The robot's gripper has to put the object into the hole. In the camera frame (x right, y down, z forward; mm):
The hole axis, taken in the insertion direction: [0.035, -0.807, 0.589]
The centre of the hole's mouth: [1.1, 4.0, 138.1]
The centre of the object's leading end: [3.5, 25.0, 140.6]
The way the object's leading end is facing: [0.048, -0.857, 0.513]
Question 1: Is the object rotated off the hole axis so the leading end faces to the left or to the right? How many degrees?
1 degree right
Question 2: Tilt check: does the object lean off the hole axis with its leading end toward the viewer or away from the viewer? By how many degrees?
5 degrees toward
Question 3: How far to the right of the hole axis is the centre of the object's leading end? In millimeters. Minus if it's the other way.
2.9
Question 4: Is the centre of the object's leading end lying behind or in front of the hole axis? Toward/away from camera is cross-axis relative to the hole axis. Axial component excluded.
behind
